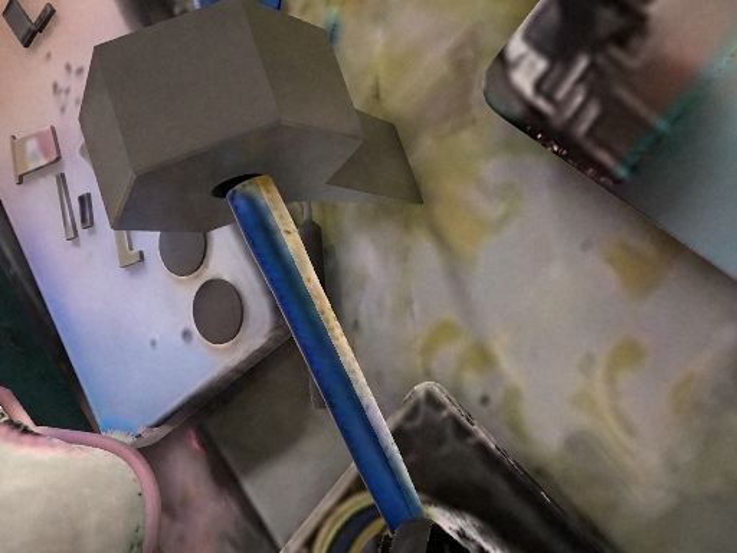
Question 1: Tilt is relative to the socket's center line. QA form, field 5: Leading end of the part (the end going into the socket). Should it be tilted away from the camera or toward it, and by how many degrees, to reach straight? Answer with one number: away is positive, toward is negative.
3°
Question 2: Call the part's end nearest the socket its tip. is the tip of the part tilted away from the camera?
no
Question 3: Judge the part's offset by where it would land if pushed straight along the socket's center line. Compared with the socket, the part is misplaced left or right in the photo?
Right
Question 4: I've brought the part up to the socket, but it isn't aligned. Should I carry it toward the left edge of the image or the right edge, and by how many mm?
The left edge, 1.5 mm
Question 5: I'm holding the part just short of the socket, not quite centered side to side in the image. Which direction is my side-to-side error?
Rightward.
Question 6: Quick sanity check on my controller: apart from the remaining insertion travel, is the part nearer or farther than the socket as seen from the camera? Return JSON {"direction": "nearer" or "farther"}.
{"direction": "nearer"}
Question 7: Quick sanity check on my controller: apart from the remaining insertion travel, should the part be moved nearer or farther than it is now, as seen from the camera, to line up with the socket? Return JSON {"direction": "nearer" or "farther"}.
{"direction": "farther"}
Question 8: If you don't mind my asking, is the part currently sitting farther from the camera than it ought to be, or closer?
closer
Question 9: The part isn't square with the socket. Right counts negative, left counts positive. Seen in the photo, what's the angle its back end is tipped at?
-7°
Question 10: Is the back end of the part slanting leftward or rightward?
It slants rightward.
